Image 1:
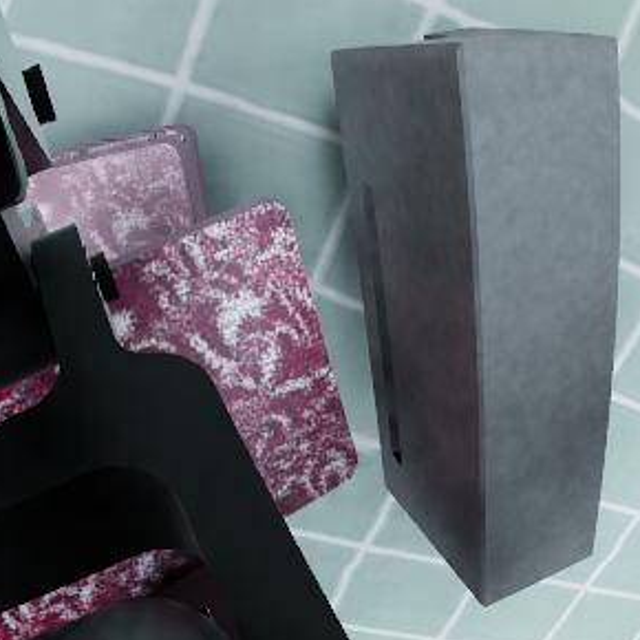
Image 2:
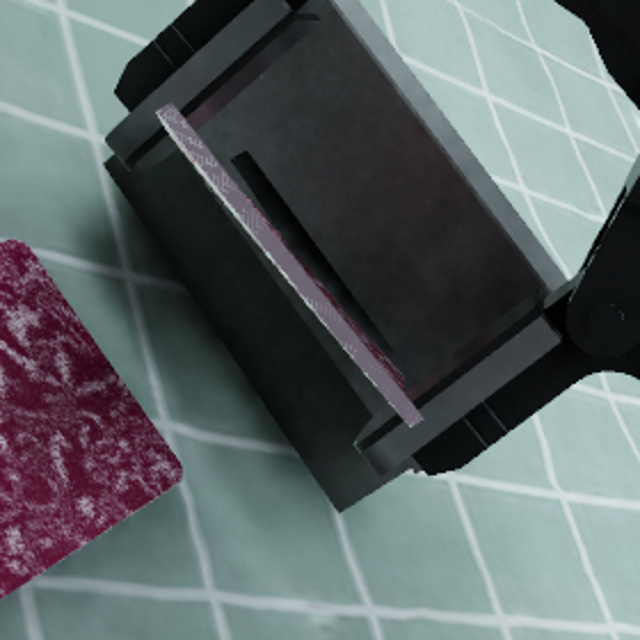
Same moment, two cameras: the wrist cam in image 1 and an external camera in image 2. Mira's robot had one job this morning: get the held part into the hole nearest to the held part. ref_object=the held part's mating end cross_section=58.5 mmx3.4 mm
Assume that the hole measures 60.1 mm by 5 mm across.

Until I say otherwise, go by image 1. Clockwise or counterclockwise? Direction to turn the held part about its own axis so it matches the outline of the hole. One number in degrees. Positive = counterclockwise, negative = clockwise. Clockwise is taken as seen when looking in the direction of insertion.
-4

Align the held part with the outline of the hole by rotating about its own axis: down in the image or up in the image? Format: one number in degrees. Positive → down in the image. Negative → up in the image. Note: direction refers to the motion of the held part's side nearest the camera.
4

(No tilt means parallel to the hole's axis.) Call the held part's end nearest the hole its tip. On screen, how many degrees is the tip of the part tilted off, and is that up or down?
11°, up

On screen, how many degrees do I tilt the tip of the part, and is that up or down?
11°, down

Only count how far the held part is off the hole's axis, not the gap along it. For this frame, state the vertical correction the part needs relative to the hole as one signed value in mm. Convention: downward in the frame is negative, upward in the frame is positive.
-1.9 mm

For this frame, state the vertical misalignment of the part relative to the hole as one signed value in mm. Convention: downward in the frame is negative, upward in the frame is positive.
+1.9 mm

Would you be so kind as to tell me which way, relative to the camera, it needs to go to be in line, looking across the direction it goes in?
Away from the camera

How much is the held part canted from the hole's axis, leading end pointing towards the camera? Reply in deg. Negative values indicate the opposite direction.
-12

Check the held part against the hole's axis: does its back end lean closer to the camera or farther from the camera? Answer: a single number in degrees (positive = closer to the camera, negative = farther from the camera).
12
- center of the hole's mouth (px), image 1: (383, 334)
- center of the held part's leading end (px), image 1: (323, 341)
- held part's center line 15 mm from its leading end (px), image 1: (256, 378)
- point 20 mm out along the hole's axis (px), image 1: (285, 364)
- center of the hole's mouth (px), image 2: (322, 273)
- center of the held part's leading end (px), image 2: (300, 267)
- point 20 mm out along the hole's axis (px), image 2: (294, 282)
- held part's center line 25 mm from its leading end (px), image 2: (297, 266)
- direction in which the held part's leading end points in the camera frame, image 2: [0.07, -0.02, 1.00]
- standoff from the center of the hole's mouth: 12.2 mm
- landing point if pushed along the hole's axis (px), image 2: (317, 262)
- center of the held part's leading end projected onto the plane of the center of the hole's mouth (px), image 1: (383, 324)
